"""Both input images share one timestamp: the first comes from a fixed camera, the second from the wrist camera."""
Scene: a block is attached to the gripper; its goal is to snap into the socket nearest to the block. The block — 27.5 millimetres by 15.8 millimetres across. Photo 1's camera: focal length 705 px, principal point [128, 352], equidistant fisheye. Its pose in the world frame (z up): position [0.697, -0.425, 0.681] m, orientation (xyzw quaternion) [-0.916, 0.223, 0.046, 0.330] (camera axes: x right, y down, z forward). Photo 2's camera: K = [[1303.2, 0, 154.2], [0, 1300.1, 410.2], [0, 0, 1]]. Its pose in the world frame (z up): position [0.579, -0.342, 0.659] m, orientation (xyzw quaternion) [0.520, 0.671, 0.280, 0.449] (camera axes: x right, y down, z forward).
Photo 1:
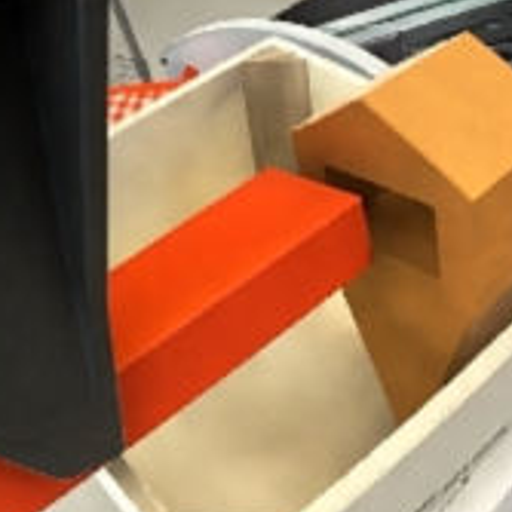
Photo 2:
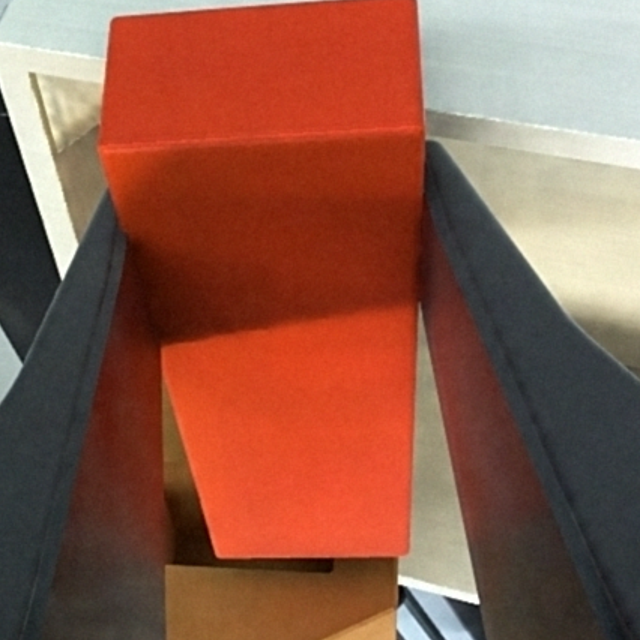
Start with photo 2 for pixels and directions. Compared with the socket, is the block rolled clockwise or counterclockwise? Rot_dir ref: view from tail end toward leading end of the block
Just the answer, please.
counterclockwise
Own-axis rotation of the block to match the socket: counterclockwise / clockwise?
clockwise
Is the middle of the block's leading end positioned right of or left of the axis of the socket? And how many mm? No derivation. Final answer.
right, 10.7 mm
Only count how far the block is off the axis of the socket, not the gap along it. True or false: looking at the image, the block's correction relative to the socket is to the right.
False
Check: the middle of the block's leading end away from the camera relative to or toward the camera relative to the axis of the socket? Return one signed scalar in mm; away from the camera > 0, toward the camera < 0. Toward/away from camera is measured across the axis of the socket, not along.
-3.7
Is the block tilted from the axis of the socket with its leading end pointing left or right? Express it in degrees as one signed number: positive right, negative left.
0
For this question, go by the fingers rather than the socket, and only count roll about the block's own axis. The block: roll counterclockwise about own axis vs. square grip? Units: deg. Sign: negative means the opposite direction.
-5
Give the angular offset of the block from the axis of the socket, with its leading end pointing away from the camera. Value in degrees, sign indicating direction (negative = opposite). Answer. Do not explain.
1
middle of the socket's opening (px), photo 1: [381, 219]
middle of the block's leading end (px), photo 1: [321, 212]
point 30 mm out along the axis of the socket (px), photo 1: [274, 302]
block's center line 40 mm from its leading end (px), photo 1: [169, 318]
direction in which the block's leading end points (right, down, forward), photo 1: [0.80, -0.56, 0.21]
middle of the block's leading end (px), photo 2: [311, 508]
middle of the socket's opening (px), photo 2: [239, 515]
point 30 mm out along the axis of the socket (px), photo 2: [217, 417]
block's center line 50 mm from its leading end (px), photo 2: [289, 322]
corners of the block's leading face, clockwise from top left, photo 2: [219, 462], [405, 458], [409, 557], [215, 559]
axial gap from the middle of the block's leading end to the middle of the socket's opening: 6.0 mm
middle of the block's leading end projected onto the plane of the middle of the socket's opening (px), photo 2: [313, 526]
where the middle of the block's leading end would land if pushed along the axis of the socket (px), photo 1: [340, 197]
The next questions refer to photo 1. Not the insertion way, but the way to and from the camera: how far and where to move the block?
7.4 mm closer to the camera
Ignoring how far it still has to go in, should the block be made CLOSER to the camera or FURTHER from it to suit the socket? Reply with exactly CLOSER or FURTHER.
CLOSER
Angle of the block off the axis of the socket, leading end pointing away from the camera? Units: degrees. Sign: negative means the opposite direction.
1
